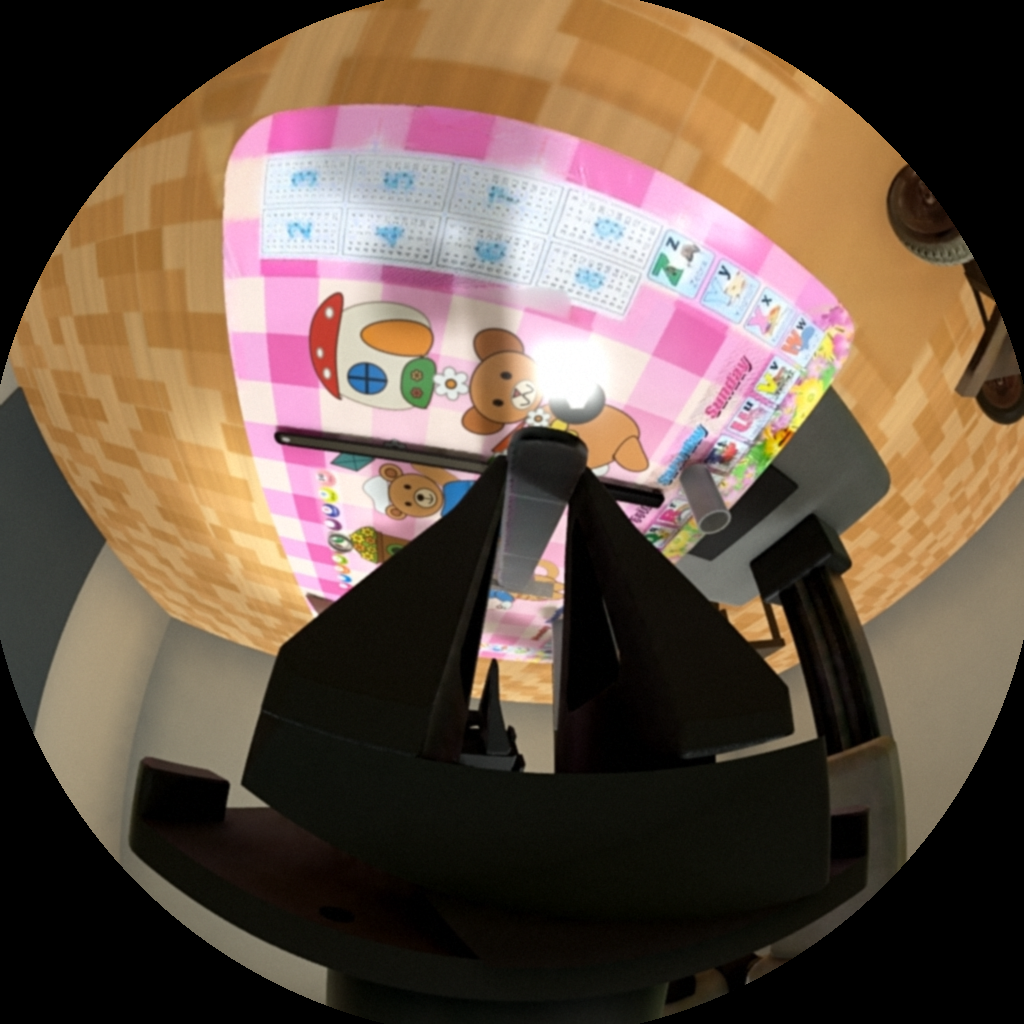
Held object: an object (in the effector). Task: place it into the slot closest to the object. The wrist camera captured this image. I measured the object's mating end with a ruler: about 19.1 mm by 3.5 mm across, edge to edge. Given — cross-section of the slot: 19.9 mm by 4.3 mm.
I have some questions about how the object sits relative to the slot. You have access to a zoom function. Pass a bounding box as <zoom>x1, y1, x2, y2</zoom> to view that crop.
<zoom>460, 540, 560, 640</zoom>
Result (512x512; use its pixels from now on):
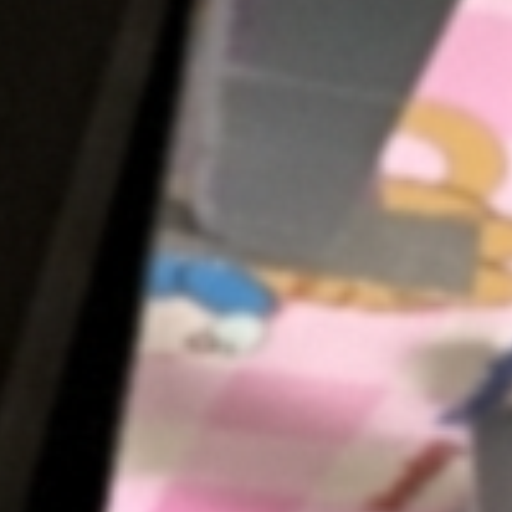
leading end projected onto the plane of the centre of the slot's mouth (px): x=259, y=234
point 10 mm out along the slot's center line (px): x=244, y=225

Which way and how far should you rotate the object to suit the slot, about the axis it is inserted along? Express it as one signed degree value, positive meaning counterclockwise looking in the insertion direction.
+4°

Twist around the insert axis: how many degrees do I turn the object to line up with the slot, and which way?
4°, counterclockwise
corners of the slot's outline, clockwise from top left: x=160, y=198, x=302, y=220, x=297, y=250, x=155, y=229

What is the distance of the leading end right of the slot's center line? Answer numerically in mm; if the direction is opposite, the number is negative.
4.2

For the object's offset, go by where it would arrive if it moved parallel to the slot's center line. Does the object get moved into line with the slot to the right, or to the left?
left

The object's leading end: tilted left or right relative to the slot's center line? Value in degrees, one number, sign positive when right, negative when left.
9
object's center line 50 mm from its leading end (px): x=285, y=151
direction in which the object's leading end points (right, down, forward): [-0.05, 0.38, 0.92]
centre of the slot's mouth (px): x=229, y=224
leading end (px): x=262, y=234
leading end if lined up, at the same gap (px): x=231, y=224

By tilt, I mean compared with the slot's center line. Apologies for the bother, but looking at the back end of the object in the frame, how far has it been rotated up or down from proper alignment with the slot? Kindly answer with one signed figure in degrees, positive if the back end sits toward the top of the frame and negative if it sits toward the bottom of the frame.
+11°

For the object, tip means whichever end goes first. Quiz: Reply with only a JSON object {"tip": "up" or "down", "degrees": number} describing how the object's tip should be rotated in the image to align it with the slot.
{"tip": "up", "degrees": 11}

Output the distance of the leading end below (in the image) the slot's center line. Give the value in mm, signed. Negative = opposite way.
1.3
